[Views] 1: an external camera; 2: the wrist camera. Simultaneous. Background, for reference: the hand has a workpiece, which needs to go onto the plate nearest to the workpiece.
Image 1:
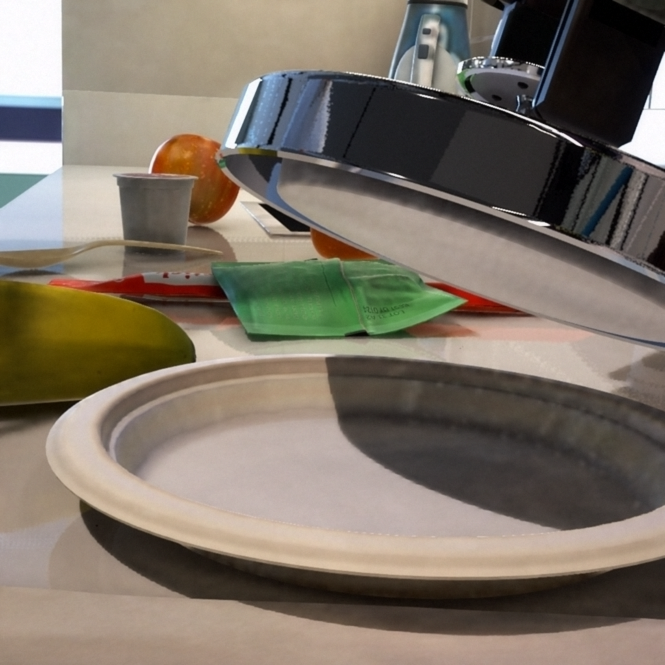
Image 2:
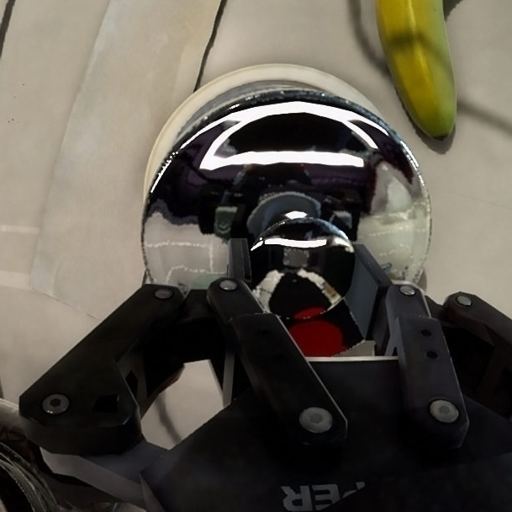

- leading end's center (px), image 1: [480, 268]
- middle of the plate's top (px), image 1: [392, 424]
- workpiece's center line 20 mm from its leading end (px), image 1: [510, 187]
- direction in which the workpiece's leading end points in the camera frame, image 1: [-0.35, 0.94, -0.03]
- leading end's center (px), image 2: [287, 231]
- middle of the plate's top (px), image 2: [276, 192]
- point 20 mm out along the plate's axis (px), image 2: [275, 188]
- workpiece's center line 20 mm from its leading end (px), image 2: [293, 248]
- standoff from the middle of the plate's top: 34.7 mm
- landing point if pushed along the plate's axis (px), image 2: [287, 230]
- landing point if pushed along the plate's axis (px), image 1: [470, 414]
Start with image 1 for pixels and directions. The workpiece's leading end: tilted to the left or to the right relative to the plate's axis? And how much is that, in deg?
left, 17°
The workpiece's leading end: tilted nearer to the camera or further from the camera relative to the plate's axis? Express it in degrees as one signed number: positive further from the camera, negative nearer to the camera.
-15
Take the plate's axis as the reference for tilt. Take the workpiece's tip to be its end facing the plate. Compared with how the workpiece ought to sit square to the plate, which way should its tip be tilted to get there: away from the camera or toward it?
Away from the camera
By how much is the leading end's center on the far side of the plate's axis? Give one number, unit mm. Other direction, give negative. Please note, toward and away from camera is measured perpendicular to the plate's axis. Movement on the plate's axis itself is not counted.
13.0
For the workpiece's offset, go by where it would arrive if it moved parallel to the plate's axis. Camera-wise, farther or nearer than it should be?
Farther
